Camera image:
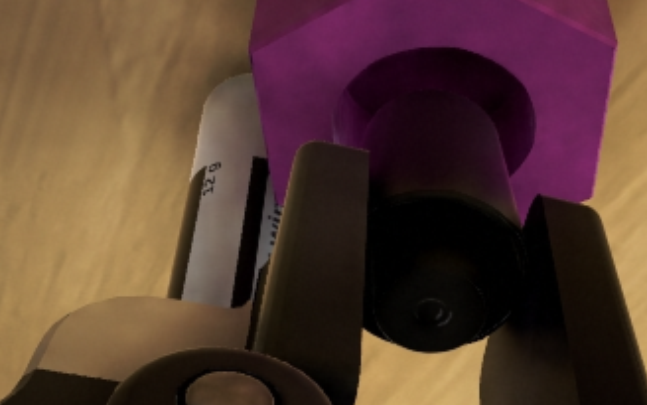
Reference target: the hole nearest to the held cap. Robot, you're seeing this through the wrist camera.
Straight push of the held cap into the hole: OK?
Not yet. Tilt the held cap's tail end 11 deg farther from the camera, pivoting on its leading end. Then push it straight in.
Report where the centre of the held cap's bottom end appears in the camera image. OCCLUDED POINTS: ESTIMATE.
(431, 149)
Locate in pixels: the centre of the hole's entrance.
(434, 131)
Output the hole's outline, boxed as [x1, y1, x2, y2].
[332, 47, 535, 204]
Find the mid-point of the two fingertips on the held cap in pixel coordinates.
(423, 264)
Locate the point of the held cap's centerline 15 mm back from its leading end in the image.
(431, 228)
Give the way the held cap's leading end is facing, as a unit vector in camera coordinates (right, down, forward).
[-0.01, -0.61, 0.80]
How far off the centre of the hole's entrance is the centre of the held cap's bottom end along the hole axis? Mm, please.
3.2 mm
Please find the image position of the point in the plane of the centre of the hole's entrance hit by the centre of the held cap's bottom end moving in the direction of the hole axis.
(430, 130)
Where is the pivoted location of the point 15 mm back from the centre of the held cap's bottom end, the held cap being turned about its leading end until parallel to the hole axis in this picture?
(434, 250)
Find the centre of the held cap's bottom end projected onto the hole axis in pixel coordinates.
(434, 150)
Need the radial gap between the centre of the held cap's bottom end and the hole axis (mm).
0.4
